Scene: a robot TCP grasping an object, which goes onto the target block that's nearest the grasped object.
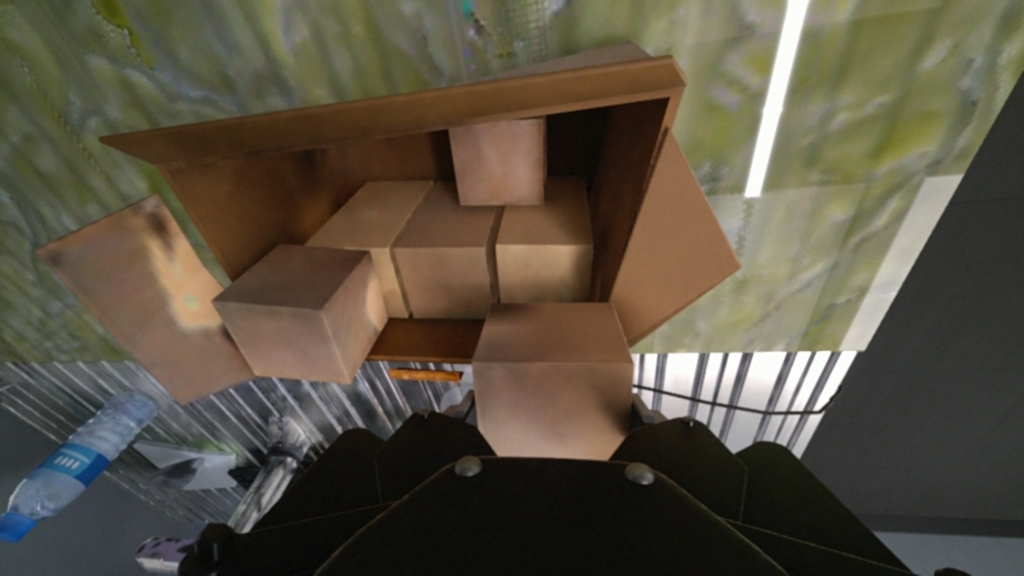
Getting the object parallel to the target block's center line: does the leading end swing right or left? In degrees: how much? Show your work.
Leading end at [551, 352]
50 mm back along its center line: [551, 416]
If it were straight, that would be at [549, 438]
The difference has a component of 1.3 px right
At about 2.41 px/mm, that's 1.3 / 2.41 = 0.5 mm
Its back end leans asin(0.5 / 50) = 1° that way, so its leading end points left
Answer: Right, 1 degree

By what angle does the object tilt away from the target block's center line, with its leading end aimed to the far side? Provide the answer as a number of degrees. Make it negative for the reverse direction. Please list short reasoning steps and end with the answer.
Leading end at [551, 352]
50 mm back along its center line: [551, 416]
If it were straight, that would be at [549, 438]
The difference has a component of 18.2 px to the near side
At about 1.38 px/mm, that's 18.2 / 1.38 = 13.2 mm
Its back end leans asin(13.2 / 50) = 15° that way, so its leading end points to the far side
Answer: 15

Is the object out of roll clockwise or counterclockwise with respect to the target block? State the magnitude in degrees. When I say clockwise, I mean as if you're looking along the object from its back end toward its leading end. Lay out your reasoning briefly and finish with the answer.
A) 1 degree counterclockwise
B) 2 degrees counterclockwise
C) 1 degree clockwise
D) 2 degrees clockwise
Across its leading end, its midline runs from [494, 351] to [609, 352]
Matched to the target block, that would run from [494, 350] to [609, 353]
So it's rolled about 2° counterclockwise
Answer: B

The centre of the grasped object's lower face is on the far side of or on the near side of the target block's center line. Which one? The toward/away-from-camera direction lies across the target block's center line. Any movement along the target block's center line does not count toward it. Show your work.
Leading end at [551, 352], target block at [543, 284]
Gap along the axis ≈ 47.0 mm
Pushed straight on, it lands at [552, 296]
Its miss has a component of 11.7 px to the far side
Scale that way ≈ 1.28 px/mm
Offset = 11.7 / 1.28 = 9.1 mm
Answer: Far side

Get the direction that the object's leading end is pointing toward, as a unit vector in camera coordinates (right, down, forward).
[0.09, -0.38, 0.92]

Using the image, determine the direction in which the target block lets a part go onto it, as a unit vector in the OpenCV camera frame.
[0.10, -0.61, 0.79]

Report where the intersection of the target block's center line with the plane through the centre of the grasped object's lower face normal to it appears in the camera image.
[540, 339]
